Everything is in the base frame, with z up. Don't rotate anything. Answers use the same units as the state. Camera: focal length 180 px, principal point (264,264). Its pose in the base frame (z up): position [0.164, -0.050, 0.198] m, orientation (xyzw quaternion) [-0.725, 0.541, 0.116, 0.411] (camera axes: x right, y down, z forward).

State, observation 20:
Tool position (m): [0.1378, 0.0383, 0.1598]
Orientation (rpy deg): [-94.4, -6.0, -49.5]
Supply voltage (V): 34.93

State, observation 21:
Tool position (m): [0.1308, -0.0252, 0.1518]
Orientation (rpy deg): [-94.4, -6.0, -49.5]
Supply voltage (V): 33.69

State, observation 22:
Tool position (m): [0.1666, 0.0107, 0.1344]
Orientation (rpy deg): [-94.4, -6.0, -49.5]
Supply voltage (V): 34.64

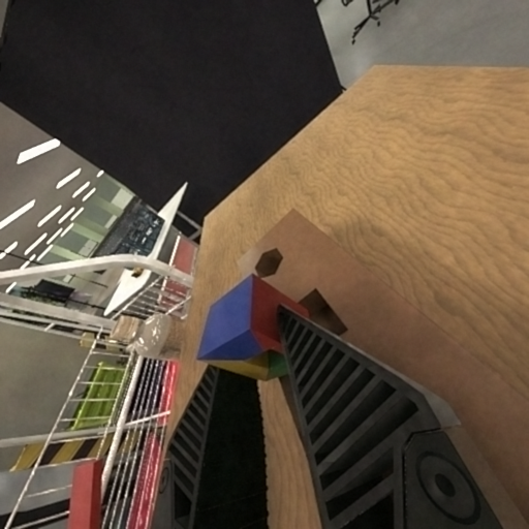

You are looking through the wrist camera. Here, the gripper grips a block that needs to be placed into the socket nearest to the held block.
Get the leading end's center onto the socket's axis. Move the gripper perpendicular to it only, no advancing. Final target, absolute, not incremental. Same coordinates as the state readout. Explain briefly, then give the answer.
Now at [0.1666, 0.0107, 0.1344]
Move by [0.0114, -0.0027, 0.0000]
x: 0.1666 + 0.0114 = 0.1780
y: 0.0107 - 0.0027 = 0.0080
z: 0.1344 + 0.0000 = 0.1344
Final answer: [0.1780, 0.0080, 0.1344]

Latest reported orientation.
[-94.4, -6.0, -49.5]

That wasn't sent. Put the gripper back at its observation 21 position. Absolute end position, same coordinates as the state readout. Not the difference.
[0.1308, -0.0252, 0.1518]
